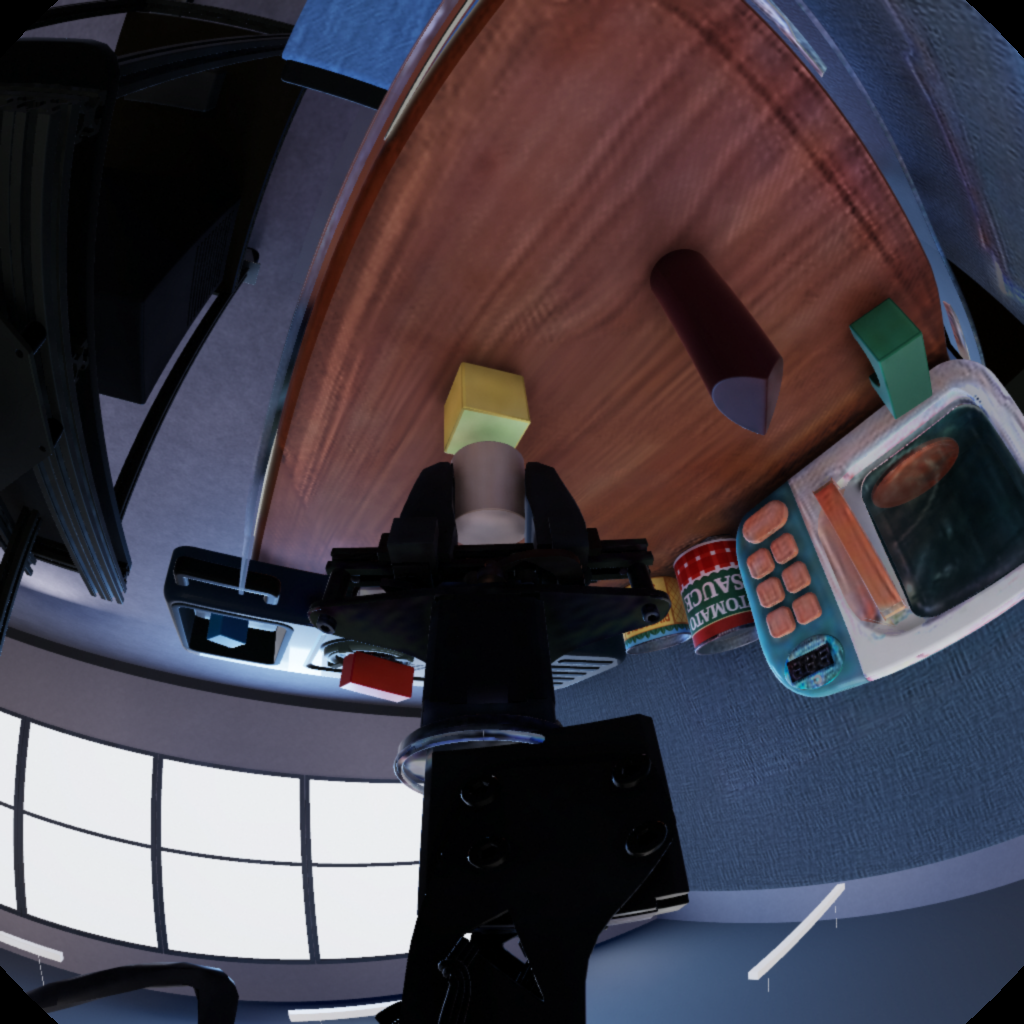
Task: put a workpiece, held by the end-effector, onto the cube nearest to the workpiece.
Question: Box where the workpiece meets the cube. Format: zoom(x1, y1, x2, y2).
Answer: zoom(370, 370, 610, 610)
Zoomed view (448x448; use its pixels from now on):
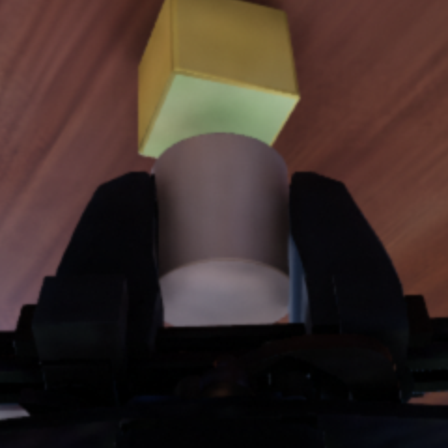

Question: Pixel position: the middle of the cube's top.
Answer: (216, 127)

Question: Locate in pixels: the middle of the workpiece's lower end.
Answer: (219, 176)

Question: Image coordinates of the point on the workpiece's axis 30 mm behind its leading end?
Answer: (223, 299)

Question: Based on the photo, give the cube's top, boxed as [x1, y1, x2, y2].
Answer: [135, 69, 303, 177]

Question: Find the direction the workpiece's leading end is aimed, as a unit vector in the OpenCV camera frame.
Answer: [-0.05, -0.85, 0.53]

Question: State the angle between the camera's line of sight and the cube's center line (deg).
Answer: 48°

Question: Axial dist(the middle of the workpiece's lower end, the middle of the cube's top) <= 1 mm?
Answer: No

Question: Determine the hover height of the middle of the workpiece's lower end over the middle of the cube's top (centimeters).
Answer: 1.7 cm

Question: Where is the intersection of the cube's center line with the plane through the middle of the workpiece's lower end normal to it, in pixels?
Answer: (221, 187)

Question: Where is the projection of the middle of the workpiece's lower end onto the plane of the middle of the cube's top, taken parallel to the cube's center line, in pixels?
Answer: (214, 116)

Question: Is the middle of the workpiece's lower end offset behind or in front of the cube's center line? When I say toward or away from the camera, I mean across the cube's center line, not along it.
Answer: In front

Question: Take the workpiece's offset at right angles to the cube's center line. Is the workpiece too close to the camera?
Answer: Yes.

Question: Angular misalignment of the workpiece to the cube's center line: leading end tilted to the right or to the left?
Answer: Right
